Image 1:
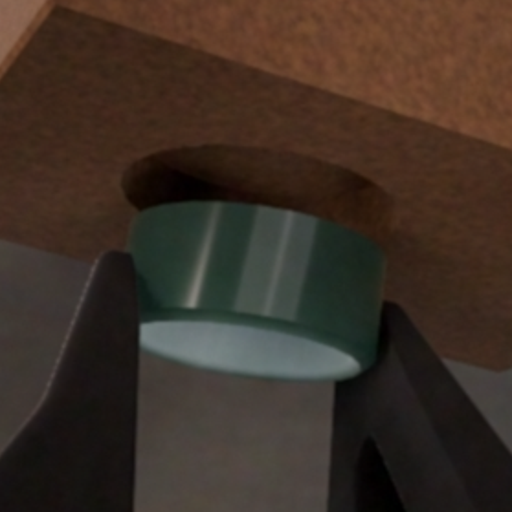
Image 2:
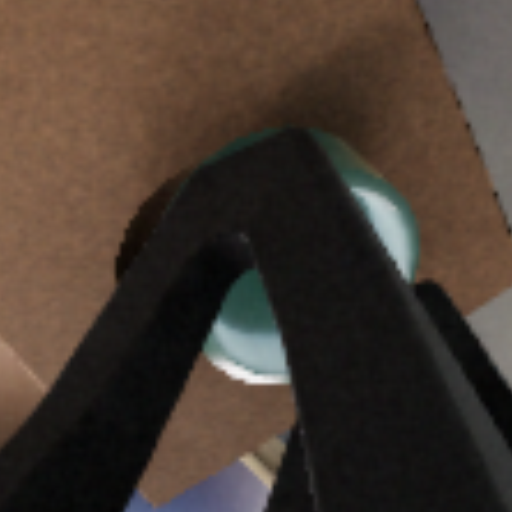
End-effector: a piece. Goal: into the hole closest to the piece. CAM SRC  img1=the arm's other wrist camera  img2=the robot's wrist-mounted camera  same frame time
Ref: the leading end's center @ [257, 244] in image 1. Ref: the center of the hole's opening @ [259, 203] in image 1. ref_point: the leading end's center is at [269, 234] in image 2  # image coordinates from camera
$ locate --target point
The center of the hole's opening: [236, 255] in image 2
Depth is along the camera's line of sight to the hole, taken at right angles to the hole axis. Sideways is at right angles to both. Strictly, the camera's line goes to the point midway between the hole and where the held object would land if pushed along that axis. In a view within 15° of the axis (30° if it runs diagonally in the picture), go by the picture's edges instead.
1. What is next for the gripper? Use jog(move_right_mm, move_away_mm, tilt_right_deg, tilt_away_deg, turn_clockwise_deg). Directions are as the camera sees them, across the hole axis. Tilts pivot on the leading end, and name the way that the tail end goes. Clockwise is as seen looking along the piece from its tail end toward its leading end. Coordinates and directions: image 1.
jog(-0.4, -5.2, 0, -4, 0)
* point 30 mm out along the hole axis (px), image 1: [221, 488]
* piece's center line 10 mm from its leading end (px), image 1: [244, 334]
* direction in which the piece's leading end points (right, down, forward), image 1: [0.15, -0.91, 0.37]
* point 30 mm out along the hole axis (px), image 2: [335, 415]
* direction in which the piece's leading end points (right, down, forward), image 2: [-0.38, -0.41, 0.83]
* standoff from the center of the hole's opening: 2.7 mm
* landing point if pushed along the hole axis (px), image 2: [261, 222]
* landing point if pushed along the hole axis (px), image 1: [260, 221]
